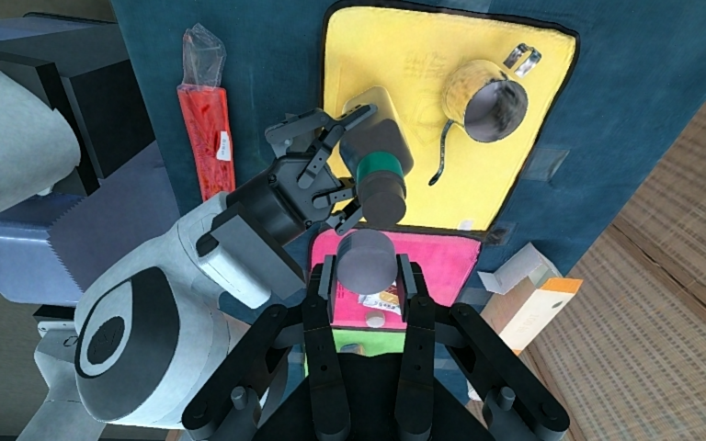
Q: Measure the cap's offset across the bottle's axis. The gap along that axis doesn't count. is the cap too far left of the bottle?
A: yes

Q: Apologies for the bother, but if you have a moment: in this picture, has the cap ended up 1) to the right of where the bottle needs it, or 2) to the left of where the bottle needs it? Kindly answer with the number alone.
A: 2

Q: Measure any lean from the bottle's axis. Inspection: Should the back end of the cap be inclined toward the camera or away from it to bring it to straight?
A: The back end should be inclined 7° away from the camera.

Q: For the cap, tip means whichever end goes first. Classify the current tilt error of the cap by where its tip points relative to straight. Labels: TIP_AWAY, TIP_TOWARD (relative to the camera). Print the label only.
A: TIP_AWAY

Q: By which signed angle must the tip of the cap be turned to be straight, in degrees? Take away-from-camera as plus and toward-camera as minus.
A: -7°

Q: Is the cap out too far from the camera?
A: Yes

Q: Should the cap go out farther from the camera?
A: No

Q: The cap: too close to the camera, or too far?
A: Too far
